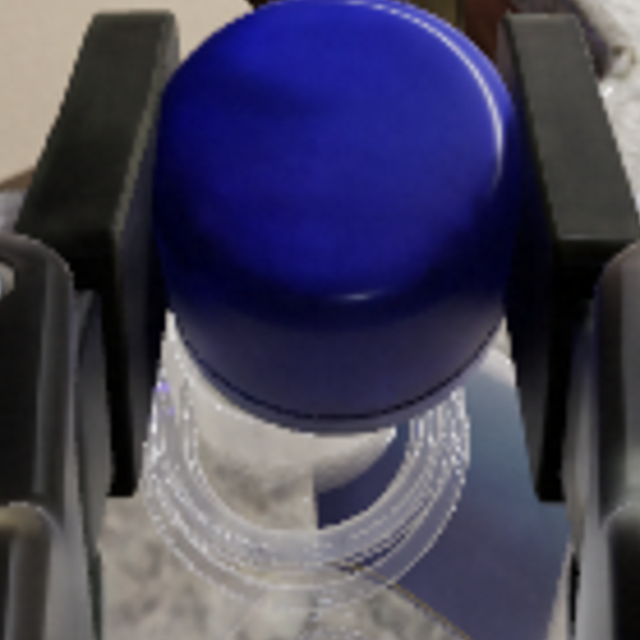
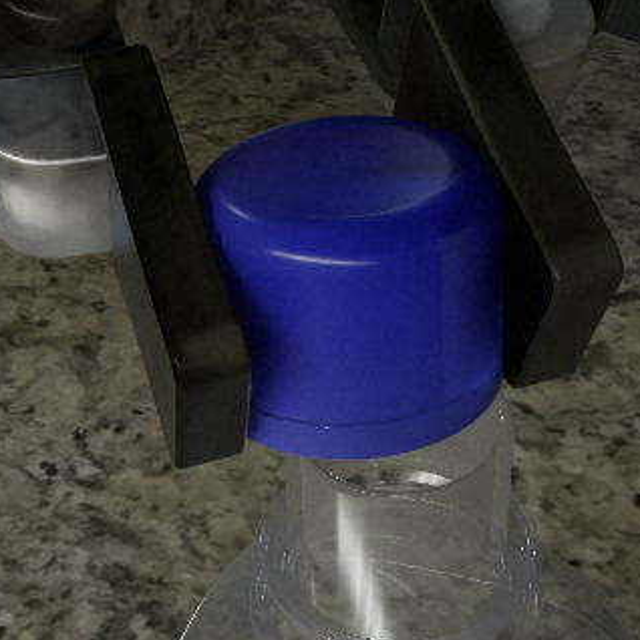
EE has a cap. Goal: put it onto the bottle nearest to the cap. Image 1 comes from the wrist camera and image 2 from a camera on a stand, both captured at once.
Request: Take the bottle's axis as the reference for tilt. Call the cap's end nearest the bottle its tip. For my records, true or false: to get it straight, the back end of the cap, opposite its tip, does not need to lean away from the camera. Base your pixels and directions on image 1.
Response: False

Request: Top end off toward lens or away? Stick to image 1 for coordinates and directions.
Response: toward

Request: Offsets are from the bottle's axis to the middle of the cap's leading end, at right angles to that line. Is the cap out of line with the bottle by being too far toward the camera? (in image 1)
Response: Yes

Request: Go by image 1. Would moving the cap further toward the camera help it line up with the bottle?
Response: No

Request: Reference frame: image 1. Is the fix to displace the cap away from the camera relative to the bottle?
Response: Yes

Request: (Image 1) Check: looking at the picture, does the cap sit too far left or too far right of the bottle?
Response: Too far right

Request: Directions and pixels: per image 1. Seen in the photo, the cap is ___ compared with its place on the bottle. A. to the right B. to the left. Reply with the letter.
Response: A
